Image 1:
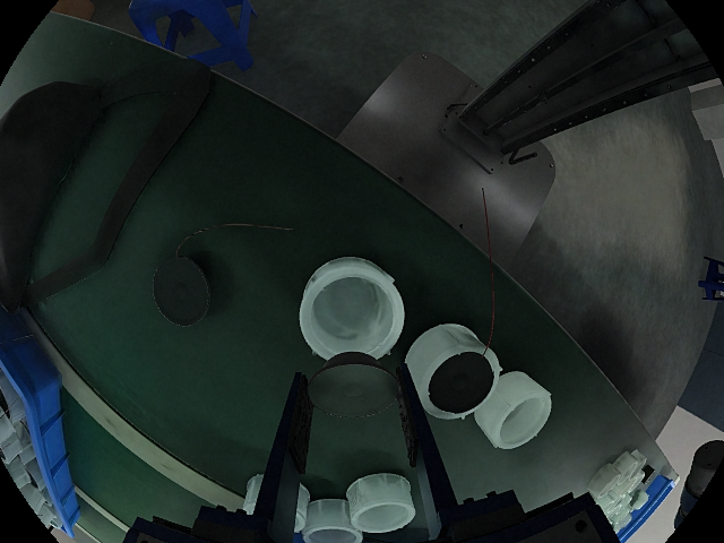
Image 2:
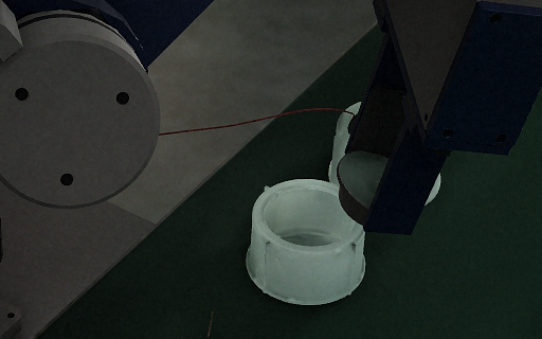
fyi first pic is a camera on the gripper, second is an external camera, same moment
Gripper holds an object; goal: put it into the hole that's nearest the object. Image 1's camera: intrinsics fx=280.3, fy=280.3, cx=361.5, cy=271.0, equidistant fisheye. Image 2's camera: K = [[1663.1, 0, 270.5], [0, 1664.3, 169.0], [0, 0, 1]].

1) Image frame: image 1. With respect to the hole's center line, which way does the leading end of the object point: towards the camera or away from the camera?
towards
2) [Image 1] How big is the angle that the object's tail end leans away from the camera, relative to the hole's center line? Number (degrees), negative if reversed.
20.9
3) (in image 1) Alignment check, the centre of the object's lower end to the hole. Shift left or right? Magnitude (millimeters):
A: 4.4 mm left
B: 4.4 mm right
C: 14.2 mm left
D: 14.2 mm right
B
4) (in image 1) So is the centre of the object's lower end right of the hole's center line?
no
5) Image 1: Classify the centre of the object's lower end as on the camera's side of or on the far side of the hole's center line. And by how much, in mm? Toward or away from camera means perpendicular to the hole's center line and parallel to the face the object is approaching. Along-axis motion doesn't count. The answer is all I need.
30.0 mm to the far side
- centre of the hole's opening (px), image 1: (352, 318)
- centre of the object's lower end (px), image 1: (352, 368)
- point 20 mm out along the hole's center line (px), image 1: (354, 330)
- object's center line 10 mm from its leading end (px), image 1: (352, 381)
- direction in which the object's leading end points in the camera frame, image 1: [-0.06, -0.48, 0.88]
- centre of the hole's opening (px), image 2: (309, 214)
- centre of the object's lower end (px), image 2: (365, 209)
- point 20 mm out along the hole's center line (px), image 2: (311, 187)
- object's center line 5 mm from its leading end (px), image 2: (369, 202)
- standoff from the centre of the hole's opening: 5.2 mm
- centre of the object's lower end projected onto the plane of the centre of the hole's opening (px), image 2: (364, 216)
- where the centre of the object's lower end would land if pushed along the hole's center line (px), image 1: (351, 364)
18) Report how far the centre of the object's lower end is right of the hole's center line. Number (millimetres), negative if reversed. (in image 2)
30.1
